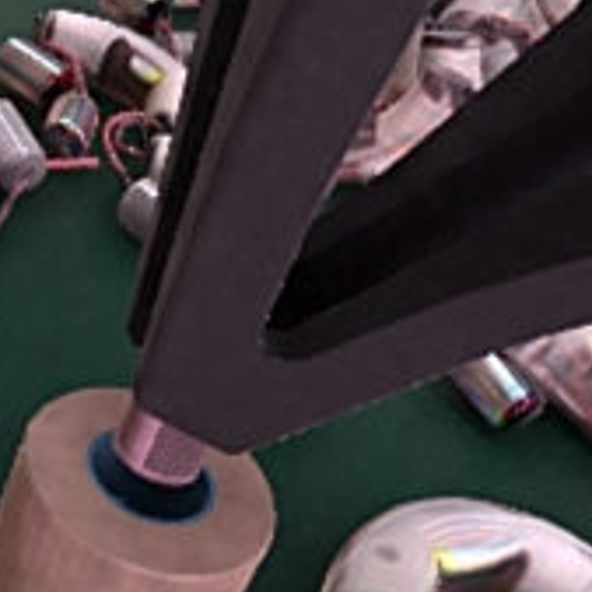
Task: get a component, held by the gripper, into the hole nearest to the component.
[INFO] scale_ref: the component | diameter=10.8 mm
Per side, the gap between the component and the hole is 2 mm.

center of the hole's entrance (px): (151, 474)
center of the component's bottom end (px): (154, 457)
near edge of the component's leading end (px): (143, 481)
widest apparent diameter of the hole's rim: 125 px
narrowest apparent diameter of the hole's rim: 79 px
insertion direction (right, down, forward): [-0.28, 0.78, 0.56]
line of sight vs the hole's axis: 50.8°
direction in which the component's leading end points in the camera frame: [-0.33, 0.80, 0.49]
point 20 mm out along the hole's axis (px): (209, 345)
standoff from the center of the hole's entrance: 3 mm
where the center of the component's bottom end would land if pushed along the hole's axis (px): (146, 473)
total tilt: 5.1°
